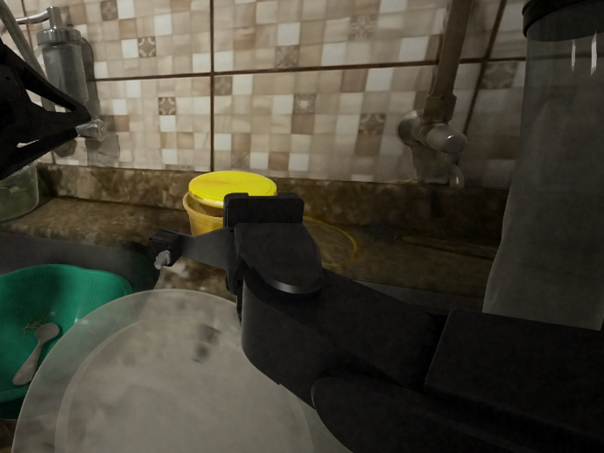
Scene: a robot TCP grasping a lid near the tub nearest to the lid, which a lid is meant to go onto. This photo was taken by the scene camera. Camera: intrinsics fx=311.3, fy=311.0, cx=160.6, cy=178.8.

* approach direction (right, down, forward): [0.07, 0.93, 0.36]

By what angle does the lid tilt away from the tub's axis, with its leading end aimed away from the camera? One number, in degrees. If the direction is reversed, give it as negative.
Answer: -1

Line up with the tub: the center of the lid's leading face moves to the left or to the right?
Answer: left

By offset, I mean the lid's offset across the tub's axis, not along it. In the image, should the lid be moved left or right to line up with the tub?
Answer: Left
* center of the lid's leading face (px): [231, 190]
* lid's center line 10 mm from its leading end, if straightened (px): [231, 183]

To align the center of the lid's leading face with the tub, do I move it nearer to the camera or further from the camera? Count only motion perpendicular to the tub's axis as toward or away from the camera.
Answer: nearer
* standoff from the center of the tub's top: 6.2 mm
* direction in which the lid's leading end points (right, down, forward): [0.06, 0.94, 0.35]
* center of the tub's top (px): [225, 198]

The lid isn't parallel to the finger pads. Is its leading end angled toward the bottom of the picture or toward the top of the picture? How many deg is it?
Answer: Hard to tell from this view: somewhere between 68° down and 103° down. A closer look or another angle would help.
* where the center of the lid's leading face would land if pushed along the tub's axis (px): [231, 194]
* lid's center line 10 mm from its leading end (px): [231, 183]
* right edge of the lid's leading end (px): [276, 191]
